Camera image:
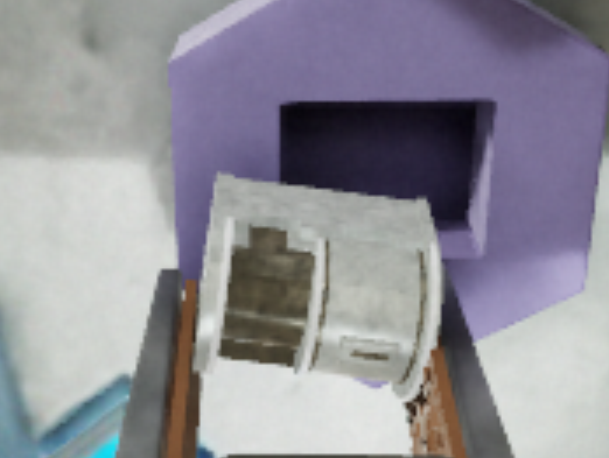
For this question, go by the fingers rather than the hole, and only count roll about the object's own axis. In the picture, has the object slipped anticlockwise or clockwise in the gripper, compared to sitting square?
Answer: clockwise

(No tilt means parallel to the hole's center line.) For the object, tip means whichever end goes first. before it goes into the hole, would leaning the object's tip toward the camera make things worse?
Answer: yes

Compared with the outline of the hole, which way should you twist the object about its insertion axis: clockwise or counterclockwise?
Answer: Twist it counterclockwise.

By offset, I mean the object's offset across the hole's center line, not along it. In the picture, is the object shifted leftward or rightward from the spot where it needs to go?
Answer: It's shifted leftward.

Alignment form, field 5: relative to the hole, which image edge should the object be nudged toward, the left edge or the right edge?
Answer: Right edge

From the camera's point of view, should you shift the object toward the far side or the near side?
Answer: The near side

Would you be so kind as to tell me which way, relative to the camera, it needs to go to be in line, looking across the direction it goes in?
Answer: Toward the camera

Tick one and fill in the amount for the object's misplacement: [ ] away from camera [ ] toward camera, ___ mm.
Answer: Away from camera, 9 mm
